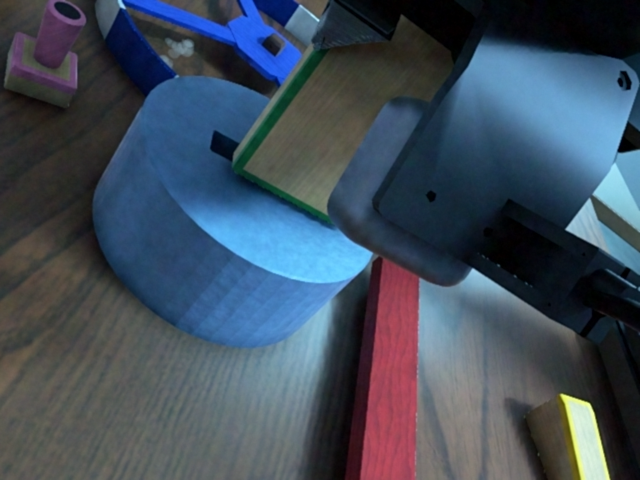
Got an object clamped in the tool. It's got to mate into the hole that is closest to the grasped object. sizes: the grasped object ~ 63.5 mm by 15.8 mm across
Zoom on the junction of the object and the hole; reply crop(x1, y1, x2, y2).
crop(180, 20, 530, 370)
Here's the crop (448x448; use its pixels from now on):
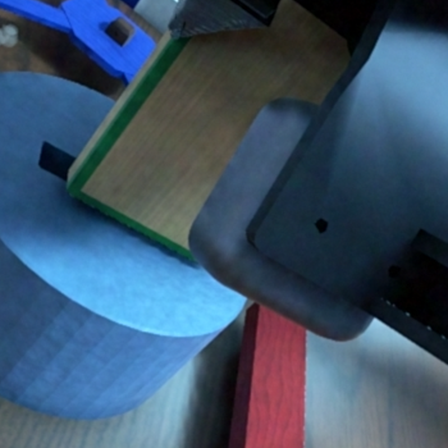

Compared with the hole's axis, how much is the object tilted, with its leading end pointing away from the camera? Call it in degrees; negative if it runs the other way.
-4

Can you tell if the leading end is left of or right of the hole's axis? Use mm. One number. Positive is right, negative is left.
+14.0

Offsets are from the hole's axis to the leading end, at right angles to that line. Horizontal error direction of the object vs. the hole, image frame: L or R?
R

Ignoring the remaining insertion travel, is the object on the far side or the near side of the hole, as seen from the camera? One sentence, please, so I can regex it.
It is on the near side.

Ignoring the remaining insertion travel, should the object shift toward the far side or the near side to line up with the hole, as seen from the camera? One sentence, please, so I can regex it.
It should shift toward the far side.
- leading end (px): x=139, y=221
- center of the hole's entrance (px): x=115, y=192
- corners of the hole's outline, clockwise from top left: x=42, y=139, x=183, y=216, x=184, y=243, x=37, y=166
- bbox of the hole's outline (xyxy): [37, 139, 184, 243]
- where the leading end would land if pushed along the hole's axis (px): x=135, y=226
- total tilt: 4°
